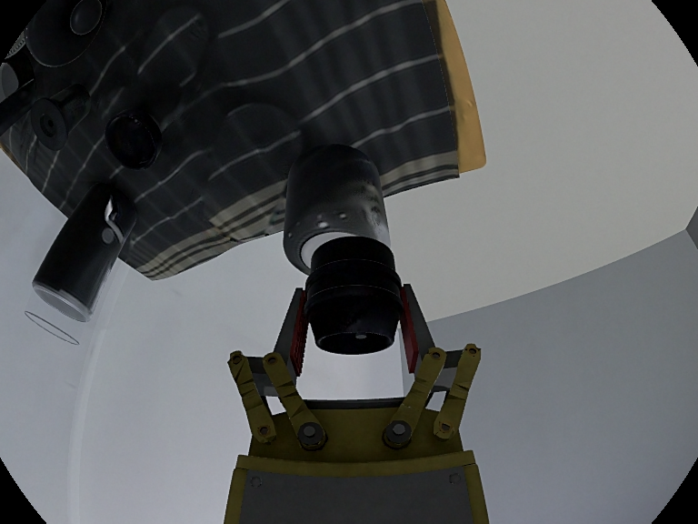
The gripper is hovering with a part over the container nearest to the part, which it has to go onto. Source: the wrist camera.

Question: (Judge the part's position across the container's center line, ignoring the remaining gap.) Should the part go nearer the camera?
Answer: Yes

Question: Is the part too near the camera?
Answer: No

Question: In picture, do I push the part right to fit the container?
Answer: No
